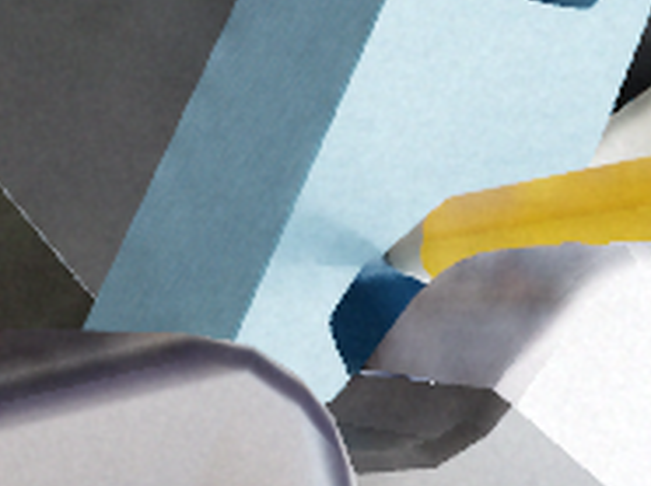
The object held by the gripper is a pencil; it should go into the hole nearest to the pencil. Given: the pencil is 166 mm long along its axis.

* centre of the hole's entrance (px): (400, 331)
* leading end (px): (387, 258)
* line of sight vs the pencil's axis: 25°
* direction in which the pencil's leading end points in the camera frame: [-0.39, 0.23, 0.89]
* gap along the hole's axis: 0.06 cm
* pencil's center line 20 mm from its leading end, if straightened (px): (497, 240)
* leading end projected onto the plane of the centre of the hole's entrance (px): (384, 258)
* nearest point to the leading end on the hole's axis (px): (402, 330)

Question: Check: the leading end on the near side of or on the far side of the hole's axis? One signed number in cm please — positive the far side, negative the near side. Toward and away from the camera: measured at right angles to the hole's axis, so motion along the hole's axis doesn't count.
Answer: -0.05

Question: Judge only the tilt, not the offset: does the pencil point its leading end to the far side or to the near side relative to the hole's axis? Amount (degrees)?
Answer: 1° to the near side

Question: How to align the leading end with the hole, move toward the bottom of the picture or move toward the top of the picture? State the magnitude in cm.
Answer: 0.58 cm down

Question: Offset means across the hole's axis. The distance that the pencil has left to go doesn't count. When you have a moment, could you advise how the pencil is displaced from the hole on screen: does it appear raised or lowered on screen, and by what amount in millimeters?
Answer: Raised, 5.8 mm
